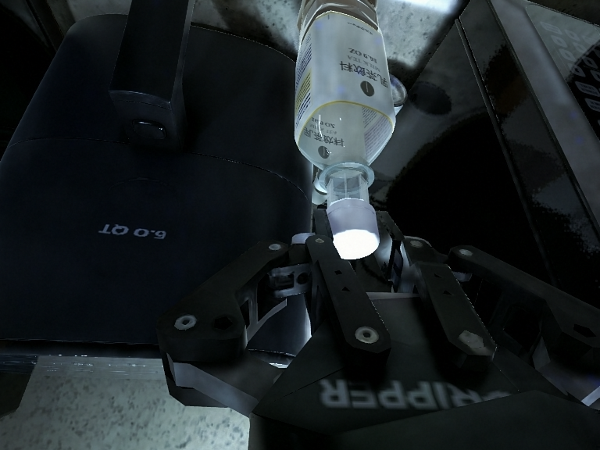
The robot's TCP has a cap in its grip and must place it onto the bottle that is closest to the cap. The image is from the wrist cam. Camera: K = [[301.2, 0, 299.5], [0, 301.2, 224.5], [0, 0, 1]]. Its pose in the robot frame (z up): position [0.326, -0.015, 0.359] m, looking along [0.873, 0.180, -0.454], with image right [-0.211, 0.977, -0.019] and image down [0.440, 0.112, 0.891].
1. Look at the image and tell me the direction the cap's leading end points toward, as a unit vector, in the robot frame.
[0.20, 0.03, -0.98]
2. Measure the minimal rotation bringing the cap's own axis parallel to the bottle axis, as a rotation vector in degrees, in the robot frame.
[-2, 12, 0]
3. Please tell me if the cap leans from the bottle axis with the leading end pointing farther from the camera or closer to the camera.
Farther
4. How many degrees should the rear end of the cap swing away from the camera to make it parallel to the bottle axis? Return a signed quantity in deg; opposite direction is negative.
+12
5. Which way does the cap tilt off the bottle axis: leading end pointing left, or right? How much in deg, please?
Left, 3°
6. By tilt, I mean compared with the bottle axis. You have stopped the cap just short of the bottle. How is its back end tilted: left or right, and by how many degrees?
Right, 3°
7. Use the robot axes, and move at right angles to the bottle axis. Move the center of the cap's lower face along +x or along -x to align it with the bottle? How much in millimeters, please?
0 mm
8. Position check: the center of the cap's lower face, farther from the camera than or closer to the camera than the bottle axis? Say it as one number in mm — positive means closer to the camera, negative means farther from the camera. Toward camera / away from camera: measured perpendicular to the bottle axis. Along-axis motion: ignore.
0
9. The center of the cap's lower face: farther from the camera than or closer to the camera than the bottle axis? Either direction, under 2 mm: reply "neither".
neither
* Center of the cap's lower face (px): [348, 216]
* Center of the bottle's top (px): [348, 208]
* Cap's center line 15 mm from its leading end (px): [351, 238]
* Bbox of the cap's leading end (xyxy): [323, 198, 375, 232]
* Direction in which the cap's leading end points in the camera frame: [0.01, -0.78, 0.63]
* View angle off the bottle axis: 60°
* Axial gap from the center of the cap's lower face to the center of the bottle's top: 5 mm
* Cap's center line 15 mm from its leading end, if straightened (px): [350, 241]
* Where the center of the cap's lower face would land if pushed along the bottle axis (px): [348, 208]
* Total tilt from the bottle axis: 12°
